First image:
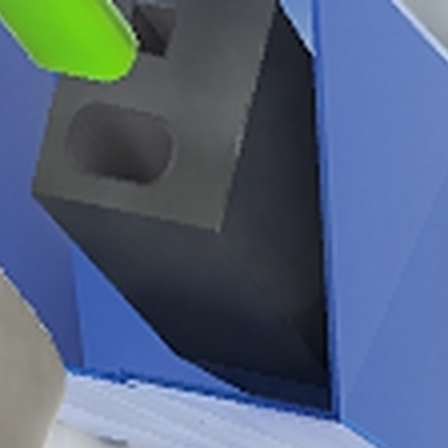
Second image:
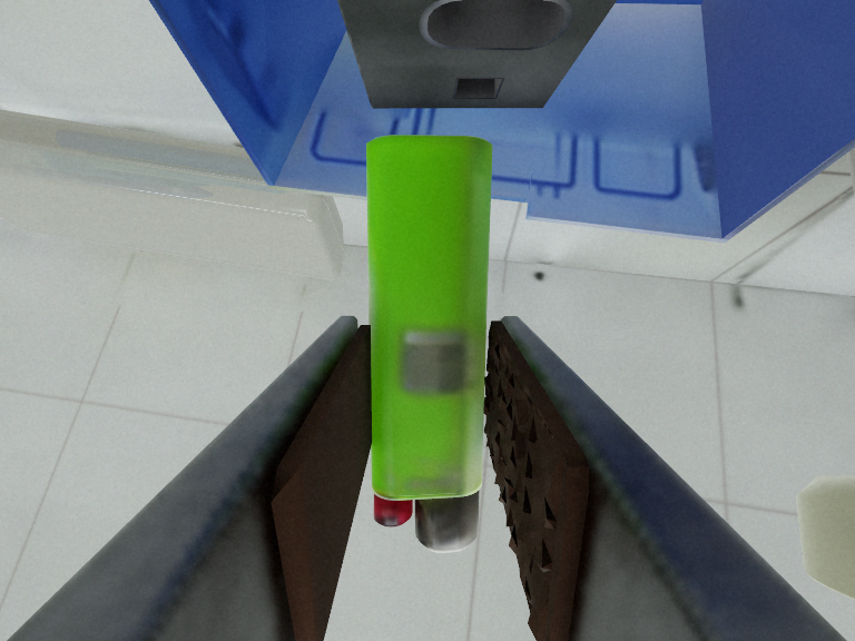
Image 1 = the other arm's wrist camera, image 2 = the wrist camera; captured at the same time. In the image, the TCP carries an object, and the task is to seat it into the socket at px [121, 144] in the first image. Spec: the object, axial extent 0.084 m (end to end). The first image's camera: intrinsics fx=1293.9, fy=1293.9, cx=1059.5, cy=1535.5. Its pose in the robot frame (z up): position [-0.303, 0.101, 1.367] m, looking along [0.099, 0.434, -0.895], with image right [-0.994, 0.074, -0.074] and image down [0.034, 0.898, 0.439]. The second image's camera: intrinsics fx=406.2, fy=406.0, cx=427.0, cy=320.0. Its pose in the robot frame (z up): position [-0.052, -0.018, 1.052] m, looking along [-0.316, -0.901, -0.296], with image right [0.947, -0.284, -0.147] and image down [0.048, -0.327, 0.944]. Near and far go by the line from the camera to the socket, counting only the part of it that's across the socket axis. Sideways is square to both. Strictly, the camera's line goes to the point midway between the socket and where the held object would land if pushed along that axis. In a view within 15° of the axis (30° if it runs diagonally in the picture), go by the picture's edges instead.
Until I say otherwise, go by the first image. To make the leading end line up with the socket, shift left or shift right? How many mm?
7.2 mm left

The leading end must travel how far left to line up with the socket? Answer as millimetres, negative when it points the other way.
7.2

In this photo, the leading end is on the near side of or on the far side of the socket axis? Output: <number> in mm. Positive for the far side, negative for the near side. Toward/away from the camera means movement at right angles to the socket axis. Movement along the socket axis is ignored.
-10.6

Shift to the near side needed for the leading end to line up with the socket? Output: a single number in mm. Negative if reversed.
-10.6

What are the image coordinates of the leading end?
x=89, y=51

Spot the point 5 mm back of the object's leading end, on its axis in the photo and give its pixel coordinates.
x=69, y=25

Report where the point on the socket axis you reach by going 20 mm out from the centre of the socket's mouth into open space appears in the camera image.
x=44, y=48

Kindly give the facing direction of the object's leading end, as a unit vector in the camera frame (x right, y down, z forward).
[0.11, -0.02, 0.99]

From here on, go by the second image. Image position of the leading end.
x=429, y=140

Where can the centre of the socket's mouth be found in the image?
x=494, y=26

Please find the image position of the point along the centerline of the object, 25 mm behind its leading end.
x=429, y=266

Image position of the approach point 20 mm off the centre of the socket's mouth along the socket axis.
x=493, y=133

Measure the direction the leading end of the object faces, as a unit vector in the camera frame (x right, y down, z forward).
[0.00, -0.99, -0.11]

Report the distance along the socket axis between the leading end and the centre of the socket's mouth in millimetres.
21.5 mm

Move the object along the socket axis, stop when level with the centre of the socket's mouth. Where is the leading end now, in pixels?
x=428, y=25

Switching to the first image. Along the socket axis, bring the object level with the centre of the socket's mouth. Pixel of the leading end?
x=169, y=155

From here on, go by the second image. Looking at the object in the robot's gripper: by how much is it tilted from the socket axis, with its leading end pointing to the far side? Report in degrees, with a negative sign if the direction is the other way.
0
